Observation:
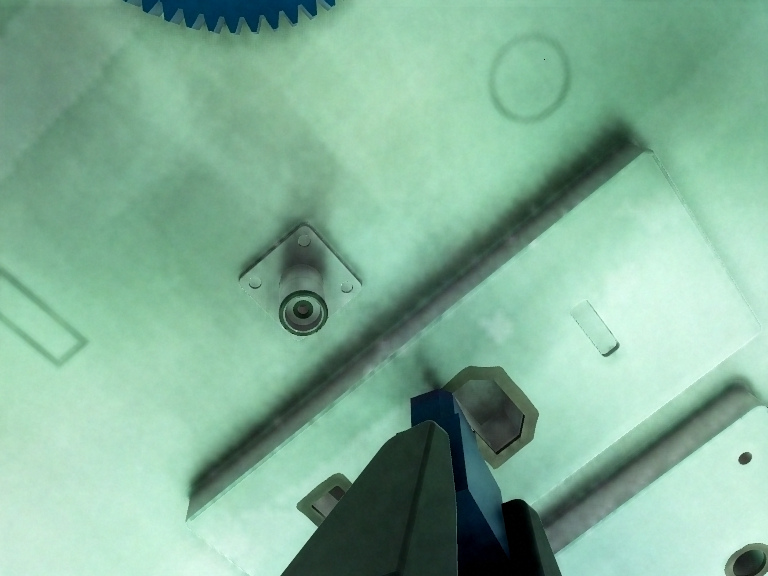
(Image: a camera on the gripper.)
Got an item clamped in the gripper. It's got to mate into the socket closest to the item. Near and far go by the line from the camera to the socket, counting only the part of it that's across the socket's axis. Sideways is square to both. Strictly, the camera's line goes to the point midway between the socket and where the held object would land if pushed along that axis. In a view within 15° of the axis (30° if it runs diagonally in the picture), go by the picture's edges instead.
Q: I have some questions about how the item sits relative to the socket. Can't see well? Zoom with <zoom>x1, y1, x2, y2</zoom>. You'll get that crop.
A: <zoom>240, 280, 520, 560</zoom>
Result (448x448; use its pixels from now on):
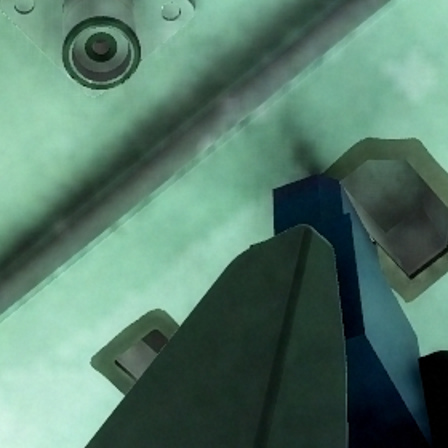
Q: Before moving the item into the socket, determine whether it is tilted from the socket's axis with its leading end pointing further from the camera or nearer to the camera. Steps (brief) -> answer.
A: Leading end at (329, 226)
20 mm back along its center line: (342, 362)
If it were straight, that would be at (375, 330)
The difference has a component of 18.0 px further from the camera
At about 7.8 px/mm, that's 18.0 / 7.8 = 2.3 mm
Its tail end leans asin(2.3 / 20) = 7° that way, so its leading end points nearer to the camera
=> Nearer
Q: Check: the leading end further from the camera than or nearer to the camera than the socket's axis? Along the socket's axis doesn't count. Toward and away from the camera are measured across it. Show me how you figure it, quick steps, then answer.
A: Leading end at (329, 226), socket at (402, 213)
Gap along the axis ≈ 5.6 mm
Pushed straight in, it lands at (318, 203)
Its miss has a component of 46.9 px nearer to the camera
Scale that way ≈ 6.69 px/mm
Offset = 46.9 / 6.69 = 7.0 mm
=> Nearer
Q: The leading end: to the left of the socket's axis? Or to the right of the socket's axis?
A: Left
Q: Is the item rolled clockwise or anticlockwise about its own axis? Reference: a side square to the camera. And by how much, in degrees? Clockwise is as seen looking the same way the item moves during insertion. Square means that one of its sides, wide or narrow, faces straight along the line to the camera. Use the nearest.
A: 18 degrees anticlockwise
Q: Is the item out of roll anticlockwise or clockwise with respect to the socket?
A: Clockwise
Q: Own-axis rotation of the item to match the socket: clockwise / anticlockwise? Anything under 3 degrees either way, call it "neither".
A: Anticlockwise
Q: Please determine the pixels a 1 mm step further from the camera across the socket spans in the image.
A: 6.6
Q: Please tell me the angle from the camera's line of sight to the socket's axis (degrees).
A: 36
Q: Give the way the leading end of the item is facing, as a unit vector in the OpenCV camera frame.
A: [0.01, -0.52, 0.85]
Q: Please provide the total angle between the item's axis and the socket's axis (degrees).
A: 15
